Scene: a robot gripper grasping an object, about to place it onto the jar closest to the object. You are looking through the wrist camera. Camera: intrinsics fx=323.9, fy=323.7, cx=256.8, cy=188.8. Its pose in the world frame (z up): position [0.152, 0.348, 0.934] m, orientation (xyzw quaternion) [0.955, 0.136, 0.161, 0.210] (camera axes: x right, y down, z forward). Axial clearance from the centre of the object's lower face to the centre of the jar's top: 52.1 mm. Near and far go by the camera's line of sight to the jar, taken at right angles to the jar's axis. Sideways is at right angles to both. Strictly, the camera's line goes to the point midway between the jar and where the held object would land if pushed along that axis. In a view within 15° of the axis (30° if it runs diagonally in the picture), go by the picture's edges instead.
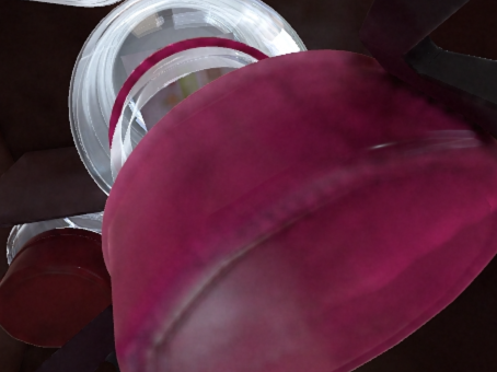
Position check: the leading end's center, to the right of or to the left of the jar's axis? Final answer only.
Right

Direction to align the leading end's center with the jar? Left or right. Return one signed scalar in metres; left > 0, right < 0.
0.0112

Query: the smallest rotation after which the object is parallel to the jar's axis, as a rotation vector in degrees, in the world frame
[-10, -11, 0]

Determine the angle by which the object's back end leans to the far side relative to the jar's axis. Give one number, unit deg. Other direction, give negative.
14.9

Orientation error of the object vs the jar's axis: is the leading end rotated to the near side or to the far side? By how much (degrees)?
Near side, 14.9 deg

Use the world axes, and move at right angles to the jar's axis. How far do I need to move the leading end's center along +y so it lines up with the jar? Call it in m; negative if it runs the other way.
-0.0060

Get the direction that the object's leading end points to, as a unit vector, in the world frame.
[-0.19, 0.18, -0.97]

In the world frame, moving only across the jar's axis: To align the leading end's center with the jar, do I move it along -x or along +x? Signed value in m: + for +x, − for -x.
-0.0096

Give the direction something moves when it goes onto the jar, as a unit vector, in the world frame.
[0.00, 0.00, -1.00]

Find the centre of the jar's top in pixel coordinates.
[225, 168]

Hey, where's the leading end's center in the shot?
[283, 219]

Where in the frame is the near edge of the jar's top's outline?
[170, 67]

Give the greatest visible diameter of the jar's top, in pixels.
214 px

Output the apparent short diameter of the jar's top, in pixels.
196 px

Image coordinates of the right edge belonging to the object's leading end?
[426, 143]

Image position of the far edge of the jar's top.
[264, 241]

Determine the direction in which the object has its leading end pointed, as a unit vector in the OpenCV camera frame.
[-0.36, -0.62, 0.70]

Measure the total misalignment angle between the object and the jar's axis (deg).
14.9 deg
